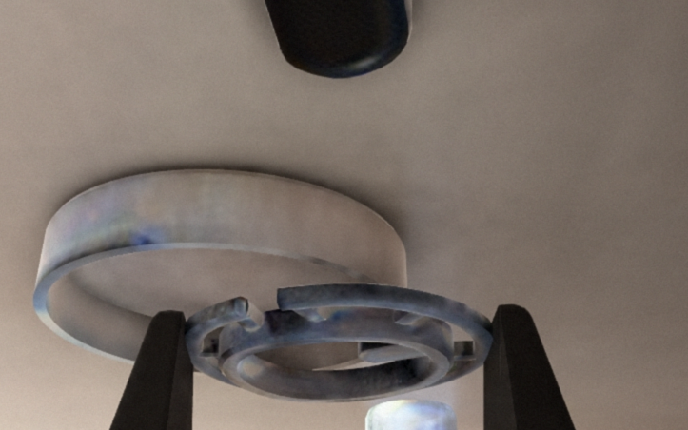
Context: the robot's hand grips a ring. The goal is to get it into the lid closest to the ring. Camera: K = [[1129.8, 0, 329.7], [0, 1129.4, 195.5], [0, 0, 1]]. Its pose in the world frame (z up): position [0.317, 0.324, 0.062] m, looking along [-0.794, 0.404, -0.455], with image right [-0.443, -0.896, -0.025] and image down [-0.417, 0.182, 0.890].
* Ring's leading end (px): (332,336)
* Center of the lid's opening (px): (222,319)
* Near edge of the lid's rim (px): (217,247)
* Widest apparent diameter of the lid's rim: 348 px
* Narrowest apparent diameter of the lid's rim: 124 px
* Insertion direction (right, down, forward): [0.02, -0.89, 0.45]
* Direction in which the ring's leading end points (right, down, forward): [0.00, -0.90, 0.43]
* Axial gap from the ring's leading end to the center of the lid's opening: 3.4 mm
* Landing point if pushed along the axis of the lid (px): (332,311)
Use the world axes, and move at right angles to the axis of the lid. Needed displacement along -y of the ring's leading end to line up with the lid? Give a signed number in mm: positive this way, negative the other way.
-14.3
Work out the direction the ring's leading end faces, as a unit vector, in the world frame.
[0.03, 0.01, -1.00]
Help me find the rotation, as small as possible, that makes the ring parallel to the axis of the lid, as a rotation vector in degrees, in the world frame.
[0, 2, 0]
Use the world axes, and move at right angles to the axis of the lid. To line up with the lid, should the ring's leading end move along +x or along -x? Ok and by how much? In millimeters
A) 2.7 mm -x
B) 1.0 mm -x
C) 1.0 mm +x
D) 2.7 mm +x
D
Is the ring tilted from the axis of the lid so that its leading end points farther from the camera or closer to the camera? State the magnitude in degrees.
1° closer
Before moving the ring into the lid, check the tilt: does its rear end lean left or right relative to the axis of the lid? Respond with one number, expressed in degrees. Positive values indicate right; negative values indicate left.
1
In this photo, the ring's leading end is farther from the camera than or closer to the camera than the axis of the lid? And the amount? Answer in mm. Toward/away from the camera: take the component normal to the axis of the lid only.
4.7 mm closer
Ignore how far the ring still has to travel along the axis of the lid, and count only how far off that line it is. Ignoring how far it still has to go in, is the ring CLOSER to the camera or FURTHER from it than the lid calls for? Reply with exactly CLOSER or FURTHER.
CLOSER
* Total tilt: 2°
